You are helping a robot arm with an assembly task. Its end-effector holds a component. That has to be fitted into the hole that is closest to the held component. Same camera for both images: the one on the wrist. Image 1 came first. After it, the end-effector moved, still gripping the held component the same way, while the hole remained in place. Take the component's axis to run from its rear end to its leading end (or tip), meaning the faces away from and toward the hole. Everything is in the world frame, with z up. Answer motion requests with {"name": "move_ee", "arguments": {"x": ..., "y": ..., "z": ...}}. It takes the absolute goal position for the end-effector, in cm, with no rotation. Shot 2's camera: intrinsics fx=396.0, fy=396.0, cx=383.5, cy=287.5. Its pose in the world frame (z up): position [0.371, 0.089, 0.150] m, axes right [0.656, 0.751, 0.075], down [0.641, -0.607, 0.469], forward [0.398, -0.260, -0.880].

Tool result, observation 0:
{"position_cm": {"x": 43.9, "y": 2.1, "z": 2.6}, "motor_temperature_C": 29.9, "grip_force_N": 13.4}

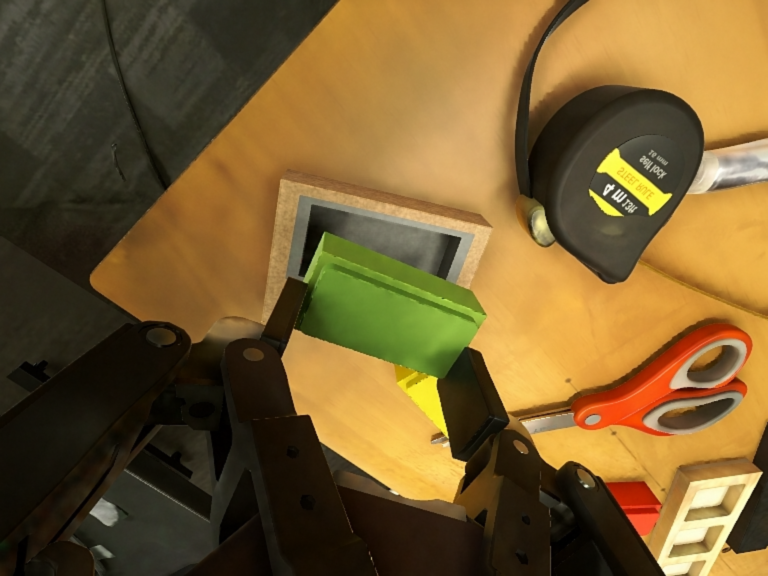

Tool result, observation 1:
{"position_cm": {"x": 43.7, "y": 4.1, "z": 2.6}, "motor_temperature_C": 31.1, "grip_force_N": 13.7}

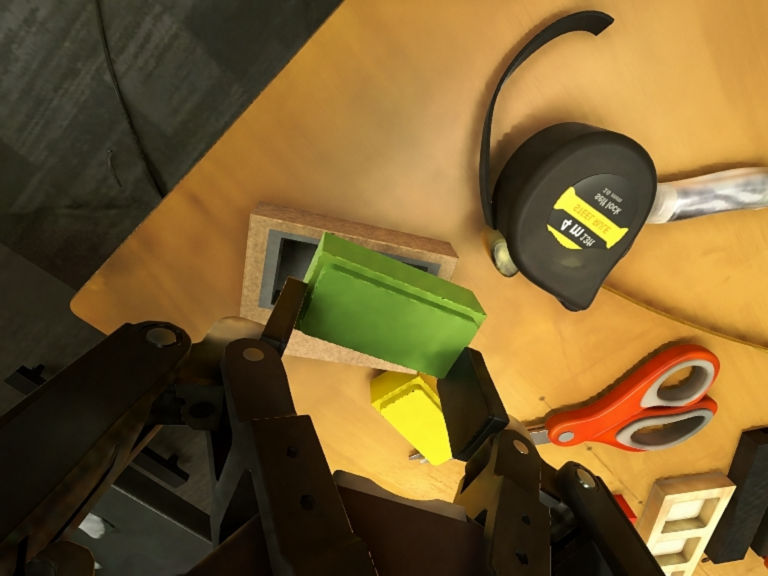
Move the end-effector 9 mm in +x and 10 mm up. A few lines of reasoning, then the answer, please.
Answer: Now at {"x": 43.7, "y": 4.1, "z": 2.6}
Move by {"x": 0.9, "y": 0.0, "z": 1.0}
x: 43.7 + 0.9 = 44.6
y: 4.1 + 0.0 = 4.1
z: 2.6 + 1.0 = 3.6
Answer: {"name": "move_ee", "arguments": {"x": 44.6, "y": 4.1, "z": 3.6}}

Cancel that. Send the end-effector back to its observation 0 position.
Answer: {"name": "move_ee", "arguments": {"x": 43.9, "y": 2.1, "z": 2.6}}
